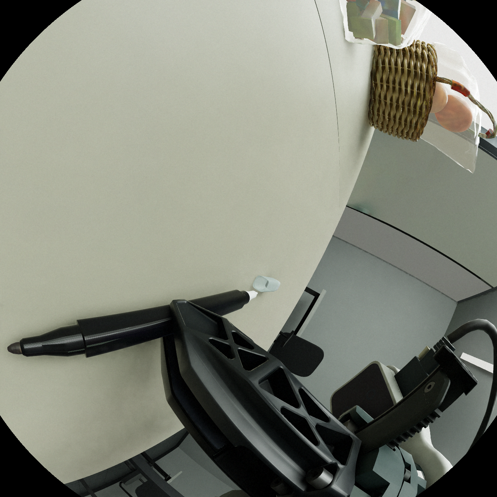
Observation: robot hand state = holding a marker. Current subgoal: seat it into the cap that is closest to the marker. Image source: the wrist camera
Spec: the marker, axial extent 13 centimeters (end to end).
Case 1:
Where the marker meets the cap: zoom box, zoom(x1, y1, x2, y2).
zoom(220, 260, 320, 360)
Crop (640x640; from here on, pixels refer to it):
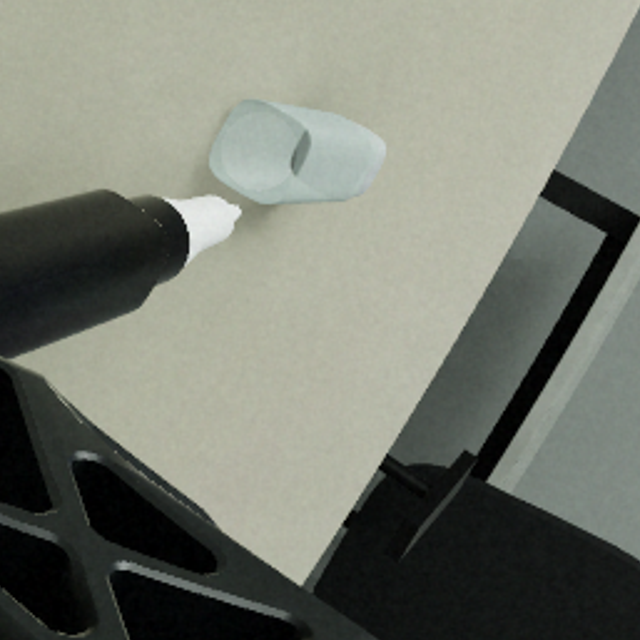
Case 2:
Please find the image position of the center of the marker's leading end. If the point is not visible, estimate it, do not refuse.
(237, 210)
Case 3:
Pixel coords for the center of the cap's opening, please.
(258, 151)
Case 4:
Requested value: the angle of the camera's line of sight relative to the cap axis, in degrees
21.2°
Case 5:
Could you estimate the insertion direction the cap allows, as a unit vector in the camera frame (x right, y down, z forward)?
[0.41, 0.18, 0.89]
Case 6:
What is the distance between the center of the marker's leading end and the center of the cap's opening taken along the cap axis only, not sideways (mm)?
10.2 mm
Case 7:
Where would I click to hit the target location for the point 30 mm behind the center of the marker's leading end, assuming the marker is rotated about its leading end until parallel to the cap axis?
(99, 214)
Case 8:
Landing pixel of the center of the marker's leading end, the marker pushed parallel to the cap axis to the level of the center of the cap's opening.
(272, 209)
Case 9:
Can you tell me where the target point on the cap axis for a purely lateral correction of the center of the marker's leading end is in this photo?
(223, 148)
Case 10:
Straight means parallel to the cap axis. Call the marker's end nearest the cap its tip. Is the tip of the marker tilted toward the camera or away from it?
toward
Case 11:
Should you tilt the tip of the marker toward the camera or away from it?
away
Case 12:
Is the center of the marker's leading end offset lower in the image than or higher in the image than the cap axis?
lower
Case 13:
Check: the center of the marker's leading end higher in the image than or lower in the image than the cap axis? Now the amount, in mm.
lower, 6.4 mm
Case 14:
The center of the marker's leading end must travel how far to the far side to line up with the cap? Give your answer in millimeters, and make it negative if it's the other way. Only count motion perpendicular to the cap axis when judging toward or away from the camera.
1.7
